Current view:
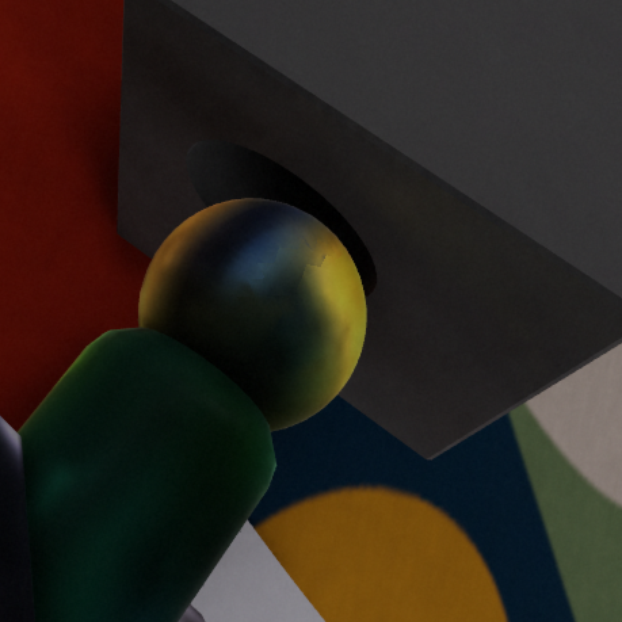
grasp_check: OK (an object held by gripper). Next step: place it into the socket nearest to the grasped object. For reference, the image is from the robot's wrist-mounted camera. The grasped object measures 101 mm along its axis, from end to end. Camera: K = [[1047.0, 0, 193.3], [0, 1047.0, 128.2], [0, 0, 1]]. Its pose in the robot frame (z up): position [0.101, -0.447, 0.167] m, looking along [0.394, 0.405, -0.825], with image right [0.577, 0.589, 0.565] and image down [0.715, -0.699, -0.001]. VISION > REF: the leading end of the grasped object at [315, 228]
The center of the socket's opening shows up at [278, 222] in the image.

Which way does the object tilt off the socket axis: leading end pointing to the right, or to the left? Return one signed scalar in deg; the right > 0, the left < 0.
0.0
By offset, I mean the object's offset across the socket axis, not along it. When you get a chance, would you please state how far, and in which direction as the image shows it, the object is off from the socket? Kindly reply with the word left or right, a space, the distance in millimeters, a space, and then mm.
right 4.1 mm
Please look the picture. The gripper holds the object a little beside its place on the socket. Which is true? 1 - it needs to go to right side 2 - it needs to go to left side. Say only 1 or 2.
2
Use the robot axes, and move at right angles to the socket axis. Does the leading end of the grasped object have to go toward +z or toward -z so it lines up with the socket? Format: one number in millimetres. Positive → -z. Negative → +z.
+17.6
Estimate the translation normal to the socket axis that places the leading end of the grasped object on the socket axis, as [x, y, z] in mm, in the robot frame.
[6.8, 0.0, -17.6]
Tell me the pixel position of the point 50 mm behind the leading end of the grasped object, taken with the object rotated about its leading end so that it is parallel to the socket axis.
[39, 603]
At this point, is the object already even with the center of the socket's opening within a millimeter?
no
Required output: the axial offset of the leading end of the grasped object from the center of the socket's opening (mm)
5.5 mm
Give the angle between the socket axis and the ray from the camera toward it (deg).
67.2°
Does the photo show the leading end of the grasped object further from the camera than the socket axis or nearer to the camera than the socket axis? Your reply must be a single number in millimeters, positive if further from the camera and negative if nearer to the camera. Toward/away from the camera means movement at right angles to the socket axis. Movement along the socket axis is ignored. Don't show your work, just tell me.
-18.5
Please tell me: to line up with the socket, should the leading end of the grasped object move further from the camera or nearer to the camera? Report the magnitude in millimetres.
further, 18.5 mm
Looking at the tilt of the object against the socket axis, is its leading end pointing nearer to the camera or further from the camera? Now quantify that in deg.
nearer, 0.8°
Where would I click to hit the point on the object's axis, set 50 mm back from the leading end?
[38, 603]
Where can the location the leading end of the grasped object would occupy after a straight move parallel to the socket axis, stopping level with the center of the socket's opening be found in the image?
[339, 194]
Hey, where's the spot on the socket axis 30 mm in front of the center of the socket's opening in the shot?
[144, 399]
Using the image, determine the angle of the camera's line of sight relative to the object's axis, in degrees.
67.0°
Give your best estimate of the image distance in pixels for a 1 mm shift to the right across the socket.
7.4
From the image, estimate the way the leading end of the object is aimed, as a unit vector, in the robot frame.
[-0.01, 1.00, 0.01]
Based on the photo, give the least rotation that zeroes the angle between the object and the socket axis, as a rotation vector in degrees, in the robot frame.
[-1, 0, 0]
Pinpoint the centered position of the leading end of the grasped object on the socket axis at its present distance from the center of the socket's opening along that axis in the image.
[255, 252]
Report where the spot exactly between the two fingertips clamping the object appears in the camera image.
[37, 565]
